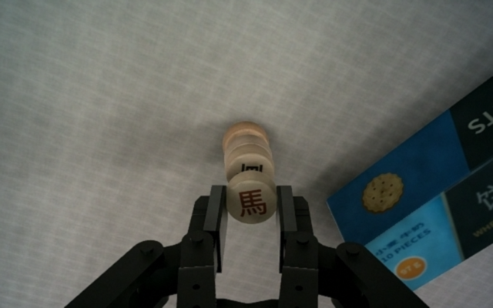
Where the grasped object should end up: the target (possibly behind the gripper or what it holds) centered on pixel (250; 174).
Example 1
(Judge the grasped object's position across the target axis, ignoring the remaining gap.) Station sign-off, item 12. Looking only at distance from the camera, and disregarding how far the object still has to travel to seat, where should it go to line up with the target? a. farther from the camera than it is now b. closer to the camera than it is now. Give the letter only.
b
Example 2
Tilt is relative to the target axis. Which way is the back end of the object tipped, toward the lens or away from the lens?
Toward the lens
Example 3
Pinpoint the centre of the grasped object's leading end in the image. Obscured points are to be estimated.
[251, 191]
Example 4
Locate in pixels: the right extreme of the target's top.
[274, 171]
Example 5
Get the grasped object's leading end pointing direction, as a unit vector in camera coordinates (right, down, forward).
[0.02, -0.47, 0.88]
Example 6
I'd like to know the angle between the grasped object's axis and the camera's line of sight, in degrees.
32
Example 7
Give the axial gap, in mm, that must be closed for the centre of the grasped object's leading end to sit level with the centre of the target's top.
11.0 mm
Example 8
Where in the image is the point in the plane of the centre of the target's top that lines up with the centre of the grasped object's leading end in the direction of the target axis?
[249, 178]
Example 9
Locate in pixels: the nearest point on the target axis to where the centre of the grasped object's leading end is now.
[252, 187]
